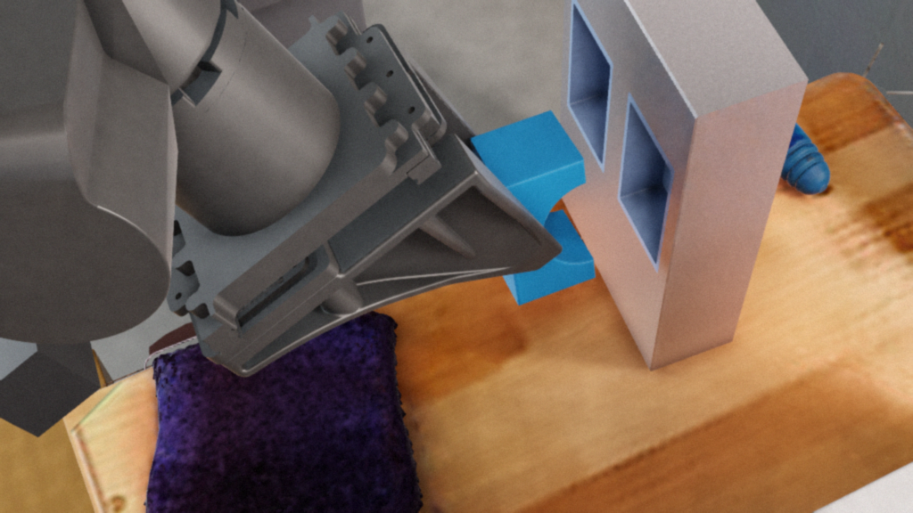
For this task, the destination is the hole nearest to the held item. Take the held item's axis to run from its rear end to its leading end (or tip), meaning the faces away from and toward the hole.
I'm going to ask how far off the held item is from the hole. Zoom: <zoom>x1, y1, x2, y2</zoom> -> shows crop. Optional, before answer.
<zoom>390, 0, 800, 410</zoom>
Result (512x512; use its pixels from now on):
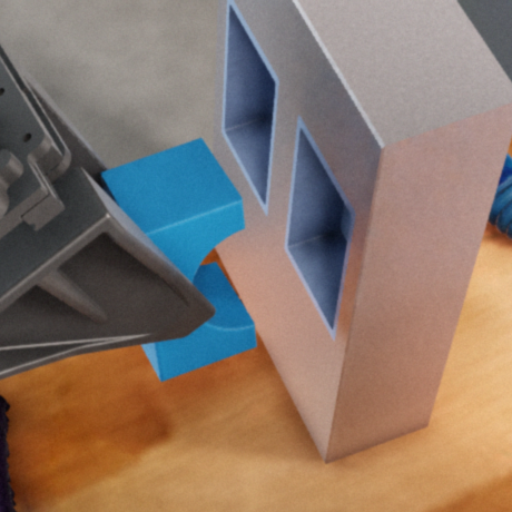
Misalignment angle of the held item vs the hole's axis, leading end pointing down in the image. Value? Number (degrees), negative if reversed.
-1
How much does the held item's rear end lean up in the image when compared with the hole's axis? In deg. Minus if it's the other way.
-1
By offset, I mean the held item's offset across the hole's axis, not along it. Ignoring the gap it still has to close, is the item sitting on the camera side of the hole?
Yes
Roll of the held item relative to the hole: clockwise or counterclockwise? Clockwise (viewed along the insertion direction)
counterclockwise
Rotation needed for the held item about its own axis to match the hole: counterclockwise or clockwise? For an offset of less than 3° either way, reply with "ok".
clockwise
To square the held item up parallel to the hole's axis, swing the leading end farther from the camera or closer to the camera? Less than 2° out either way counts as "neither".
neither
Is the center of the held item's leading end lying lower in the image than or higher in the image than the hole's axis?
higher
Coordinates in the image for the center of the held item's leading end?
[229, 244]
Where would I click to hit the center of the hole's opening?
[317, 232]
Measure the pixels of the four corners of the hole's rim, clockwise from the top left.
[300, 126], [351, 215], [332, 331], [287, 247]
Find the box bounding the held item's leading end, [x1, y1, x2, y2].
[200, 136, 258, 348]
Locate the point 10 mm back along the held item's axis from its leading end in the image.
[197, 256]
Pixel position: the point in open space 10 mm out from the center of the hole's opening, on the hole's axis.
[286, 243]
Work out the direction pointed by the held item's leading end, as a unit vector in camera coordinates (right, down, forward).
[0.93, -0.33, 0.14]
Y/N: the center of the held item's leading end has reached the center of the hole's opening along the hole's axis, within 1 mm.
no
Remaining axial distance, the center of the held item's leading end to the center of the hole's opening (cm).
2.85 cm
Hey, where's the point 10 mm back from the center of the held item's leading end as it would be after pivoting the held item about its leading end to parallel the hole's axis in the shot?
[197, 255]
